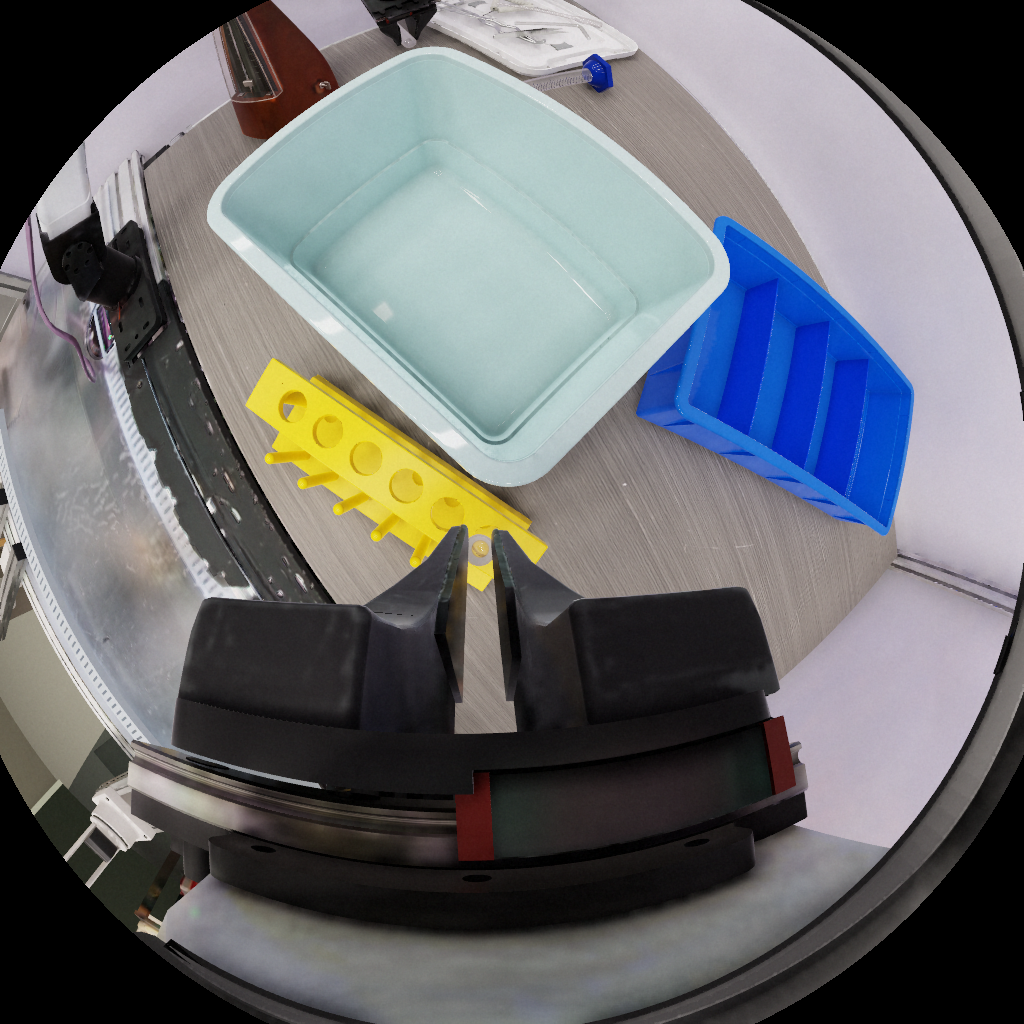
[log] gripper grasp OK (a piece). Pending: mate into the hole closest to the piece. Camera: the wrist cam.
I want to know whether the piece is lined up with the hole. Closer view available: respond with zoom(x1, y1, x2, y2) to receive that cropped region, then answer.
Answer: zoom(430, 490, 550, 610)
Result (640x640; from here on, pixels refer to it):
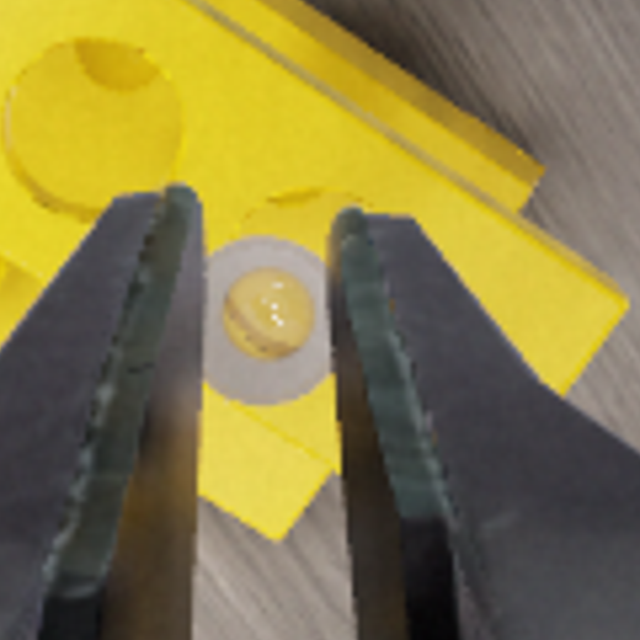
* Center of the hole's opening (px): (313, 277)
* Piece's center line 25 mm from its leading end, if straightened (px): (275, 382)
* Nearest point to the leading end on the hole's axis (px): (326, 346)

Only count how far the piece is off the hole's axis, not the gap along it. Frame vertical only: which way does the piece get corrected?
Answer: Toward the bottom

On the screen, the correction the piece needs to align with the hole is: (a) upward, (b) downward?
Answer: (b) downward
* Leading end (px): (269, 313)
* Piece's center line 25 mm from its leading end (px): (267, 315)
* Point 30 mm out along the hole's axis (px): (325, 345)
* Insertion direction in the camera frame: [-0.10, -0.17, 0.98]
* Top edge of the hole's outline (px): (312, 188)
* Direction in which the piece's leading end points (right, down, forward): [-0.07, 0.09, 0.99]
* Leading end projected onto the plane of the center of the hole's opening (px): (263, 247)

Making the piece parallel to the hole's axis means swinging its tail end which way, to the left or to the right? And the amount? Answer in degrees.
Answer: 1° right

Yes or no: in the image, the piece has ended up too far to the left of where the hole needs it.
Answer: Yes

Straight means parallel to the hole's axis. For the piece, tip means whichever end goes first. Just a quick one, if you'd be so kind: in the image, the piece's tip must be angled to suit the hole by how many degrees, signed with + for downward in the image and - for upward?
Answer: -15°

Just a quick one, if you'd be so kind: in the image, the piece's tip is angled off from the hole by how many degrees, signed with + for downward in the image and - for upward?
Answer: +15°

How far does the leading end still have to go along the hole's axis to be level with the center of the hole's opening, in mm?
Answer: Can't tell exactly when looking along the axis: probably 25 to 51 mm. A look from the side would help.
